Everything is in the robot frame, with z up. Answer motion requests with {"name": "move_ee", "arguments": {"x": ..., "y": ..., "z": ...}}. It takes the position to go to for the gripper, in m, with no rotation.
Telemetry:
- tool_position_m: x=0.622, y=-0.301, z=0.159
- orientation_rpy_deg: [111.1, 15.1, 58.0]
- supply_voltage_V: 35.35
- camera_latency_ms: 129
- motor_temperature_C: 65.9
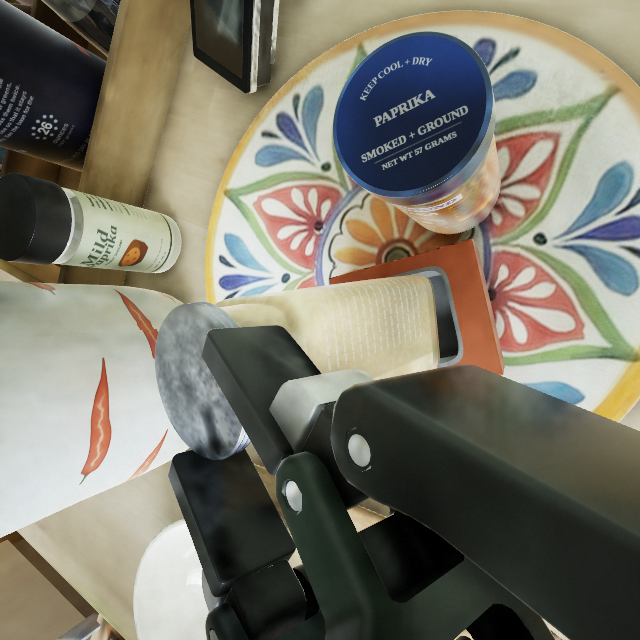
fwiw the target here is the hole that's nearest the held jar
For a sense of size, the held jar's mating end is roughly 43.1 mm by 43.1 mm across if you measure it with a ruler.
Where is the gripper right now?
x=0.622, y=-0.301, z=0.159

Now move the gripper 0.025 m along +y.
{"name": "move_ee", "arguments": {"x": 0.622, "y": -0.276, "z": 0.159}}
